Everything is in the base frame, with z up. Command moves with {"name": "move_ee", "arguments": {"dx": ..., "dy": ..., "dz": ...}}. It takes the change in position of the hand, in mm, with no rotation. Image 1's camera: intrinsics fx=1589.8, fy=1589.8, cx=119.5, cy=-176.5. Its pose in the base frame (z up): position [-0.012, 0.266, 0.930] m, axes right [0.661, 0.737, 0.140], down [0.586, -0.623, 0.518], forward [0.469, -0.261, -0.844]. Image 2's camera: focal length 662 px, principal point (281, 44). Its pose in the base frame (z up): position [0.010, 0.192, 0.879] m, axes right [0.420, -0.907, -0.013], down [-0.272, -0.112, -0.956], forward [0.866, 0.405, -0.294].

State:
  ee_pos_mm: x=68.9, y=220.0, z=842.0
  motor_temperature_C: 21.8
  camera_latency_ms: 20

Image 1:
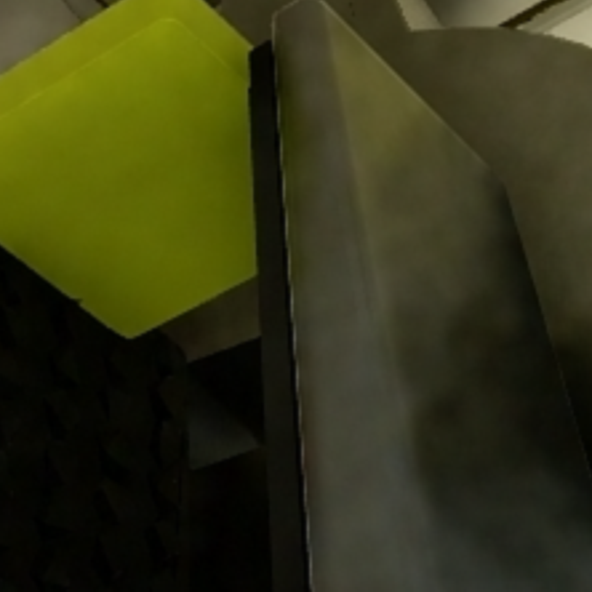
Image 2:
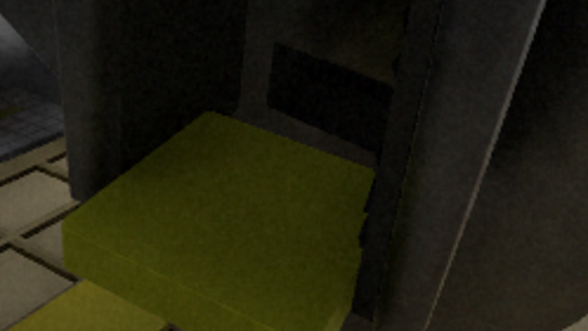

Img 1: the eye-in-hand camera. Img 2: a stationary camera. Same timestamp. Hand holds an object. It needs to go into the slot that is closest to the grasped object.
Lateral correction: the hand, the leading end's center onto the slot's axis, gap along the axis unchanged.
{"name": "move_ee", "arguments": {"dx": 0.1, "dy": 0.4, "dz": 0.4}}

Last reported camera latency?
20 ms
